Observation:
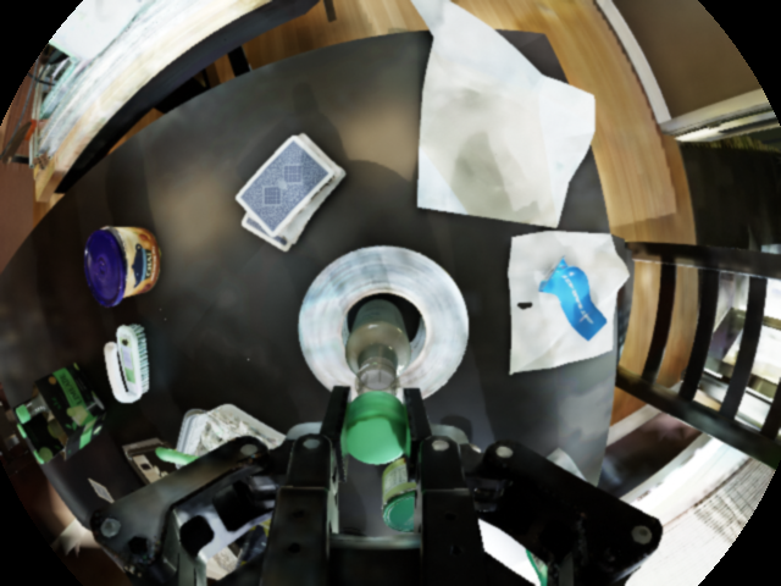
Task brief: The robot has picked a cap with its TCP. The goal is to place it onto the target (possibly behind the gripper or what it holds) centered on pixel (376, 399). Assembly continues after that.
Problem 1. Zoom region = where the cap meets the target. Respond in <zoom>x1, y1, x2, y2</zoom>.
<zoom>300, 350, 430, 480</zoom>
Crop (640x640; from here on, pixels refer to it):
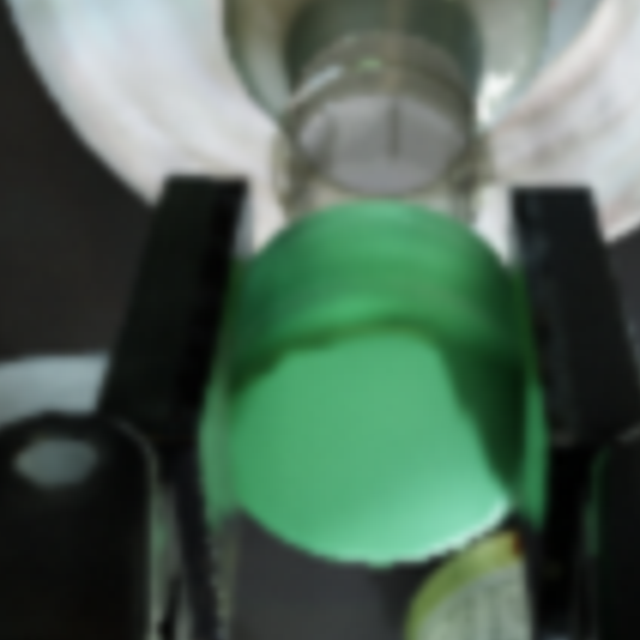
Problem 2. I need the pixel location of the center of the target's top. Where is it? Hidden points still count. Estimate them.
x=379, y=241
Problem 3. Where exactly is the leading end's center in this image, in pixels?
x=377, y=322
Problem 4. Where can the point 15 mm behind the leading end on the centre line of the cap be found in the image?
x=377, y=425
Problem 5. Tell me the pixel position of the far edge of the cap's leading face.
x=375, y=434
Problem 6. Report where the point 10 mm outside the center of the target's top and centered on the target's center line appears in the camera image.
x=378, y=291
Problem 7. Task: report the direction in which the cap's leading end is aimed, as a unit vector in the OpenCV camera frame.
[-0.04, -0.17, 0.98]
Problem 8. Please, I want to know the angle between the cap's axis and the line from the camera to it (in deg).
33.7°
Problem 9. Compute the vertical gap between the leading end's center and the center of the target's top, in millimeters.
24.5 mm
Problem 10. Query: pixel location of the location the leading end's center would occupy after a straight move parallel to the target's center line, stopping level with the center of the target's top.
x=381, y=193
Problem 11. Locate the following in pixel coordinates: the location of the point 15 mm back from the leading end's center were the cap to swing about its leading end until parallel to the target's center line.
x=375, y=424
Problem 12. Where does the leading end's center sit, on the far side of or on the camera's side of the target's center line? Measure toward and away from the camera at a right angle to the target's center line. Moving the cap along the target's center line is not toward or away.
Camera's side
